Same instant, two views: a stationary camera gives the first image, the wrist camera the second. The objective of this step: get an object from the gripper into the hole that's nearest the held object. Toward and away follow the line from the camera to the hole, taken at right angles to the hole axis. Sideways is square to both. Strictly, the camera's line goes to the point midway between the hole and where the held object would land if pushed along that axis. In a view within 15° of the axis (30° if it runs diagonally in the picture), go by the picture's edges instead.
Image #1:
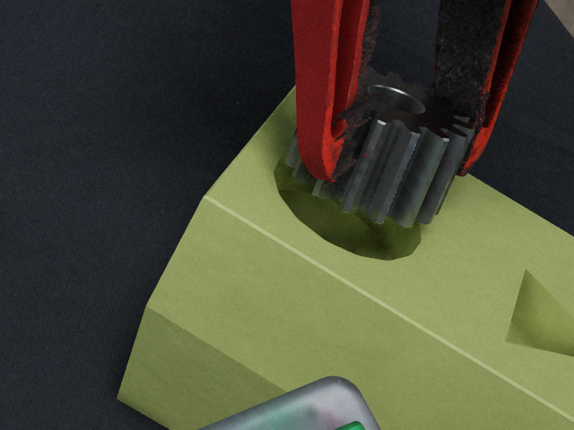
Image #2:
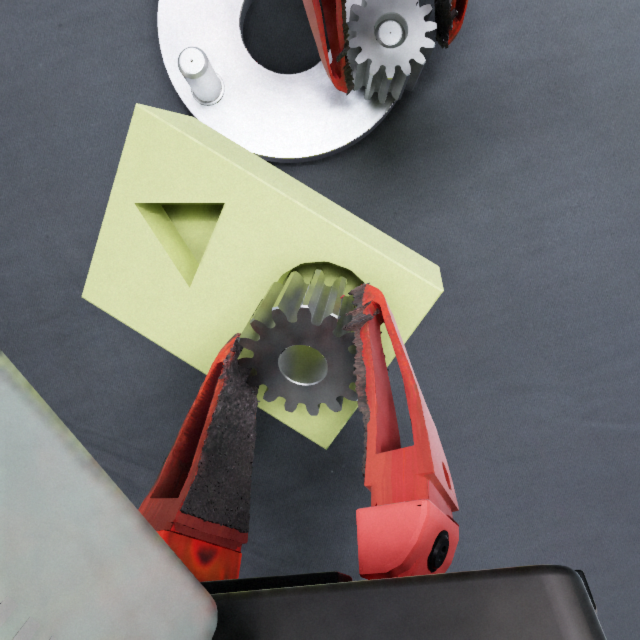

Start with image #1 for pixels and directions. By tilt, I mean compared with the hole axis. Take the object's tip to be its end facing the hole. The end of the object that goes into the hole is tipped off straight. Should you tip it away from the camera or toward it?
away
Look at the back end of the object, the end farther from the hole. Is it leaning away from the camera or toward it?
Away
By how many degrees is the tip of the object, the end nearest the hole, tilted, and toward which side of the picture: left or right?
9° to the right
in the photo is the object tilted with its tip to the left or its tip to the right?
right
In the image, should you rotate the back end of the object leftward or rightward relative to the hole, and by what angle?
Rightward, 9°
